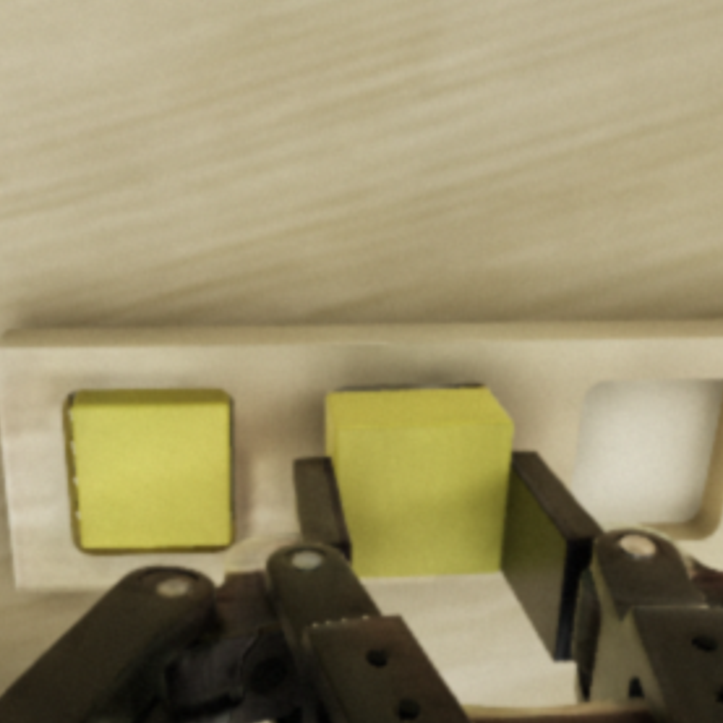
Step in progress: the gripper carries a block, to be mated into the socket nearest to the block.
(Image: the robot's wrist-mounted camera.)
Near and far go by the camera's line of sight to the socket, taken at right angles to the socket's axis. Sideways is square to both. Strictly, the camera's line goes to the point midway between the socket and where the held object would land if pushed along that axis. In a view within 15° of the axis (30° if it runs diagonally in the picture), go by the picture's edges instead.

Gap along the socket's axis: 7.8 mm
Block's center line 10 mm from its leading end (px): (413, 485)
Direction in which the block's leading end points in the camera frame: [-0.04, -0.40, 0.92]

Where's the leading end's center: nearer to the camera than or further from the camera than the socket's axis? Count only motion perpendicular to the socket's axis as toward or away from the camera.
Nearer

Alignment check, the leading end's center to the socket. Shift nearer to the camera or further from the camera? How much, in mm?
5.6 mm further
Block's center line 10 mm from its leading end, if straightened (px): (414, 484)
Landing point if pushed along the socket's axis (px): (396, 446)
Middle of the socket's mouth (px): (406, 469)

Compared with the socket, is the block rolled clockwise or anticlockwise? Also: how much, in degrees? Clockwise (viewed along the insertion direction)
1 deg anticlockwise
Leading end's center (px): (403, 462)

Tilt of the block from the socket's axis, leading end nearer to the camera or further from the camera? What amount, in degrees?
1 deg nearer

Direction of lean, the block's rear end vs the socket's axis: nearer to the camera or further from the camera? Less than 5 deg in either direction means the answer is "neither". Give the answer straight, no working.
neither
